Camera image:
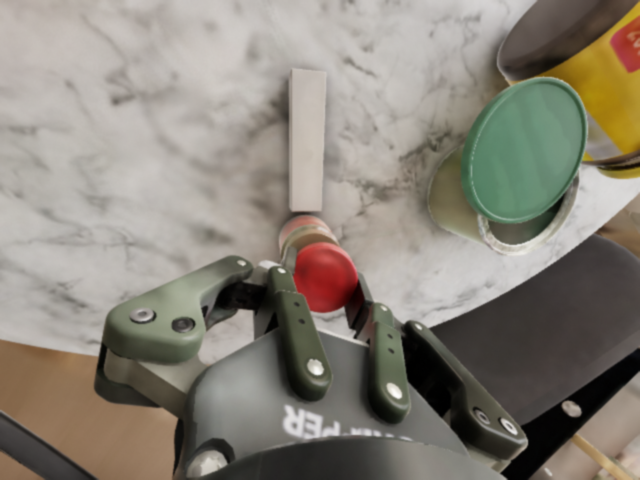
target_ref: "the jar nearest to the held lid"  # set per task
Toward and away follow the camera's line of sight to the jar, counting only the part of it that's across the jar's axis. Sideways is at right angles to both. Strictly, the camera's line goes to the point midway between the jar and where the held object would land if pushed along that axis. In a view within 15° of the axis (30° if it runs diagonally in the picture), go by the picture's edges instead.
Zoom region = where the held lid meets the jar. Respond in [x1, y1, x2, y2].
[270, 200, 410, 340]
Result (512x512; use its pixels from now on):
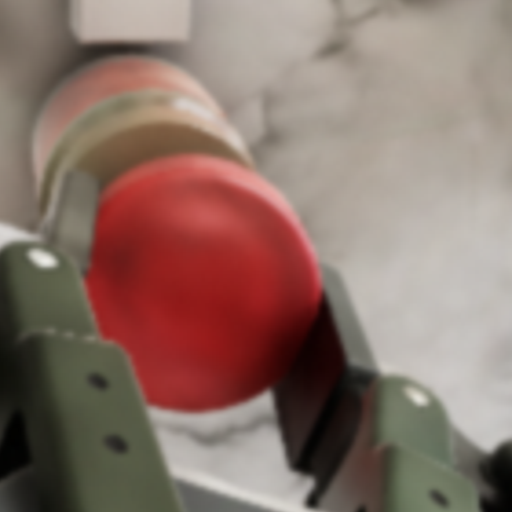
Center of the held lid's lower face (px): [191, 272]
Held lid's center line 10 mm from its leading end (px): [195, 292]
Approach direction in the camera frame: [-0.21, -0.31, 0.93]
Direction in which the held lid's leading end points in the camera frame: [-0.07, -0.20, 0.98]
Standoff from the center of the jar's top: 9.0 mm
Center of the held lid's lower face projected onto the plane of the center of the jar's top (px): [180, 251]

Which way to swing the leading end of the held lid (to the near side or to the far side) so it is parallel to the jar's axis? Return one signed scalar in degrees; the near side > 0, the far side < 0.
9.8

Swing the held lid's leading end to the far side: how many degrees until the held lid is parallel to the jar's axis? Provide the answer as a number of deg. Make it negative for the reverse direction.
-9.8

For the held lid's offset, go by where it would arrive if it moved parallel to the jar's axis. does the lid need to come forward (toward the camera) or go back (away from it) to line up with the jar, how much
forward, 6.7 mm

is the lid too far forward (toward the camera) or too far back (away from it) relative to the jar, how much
too far back, 6.7 mm

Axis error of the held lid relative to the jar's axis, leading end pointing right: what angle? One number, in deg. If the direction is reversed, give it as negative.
4.8
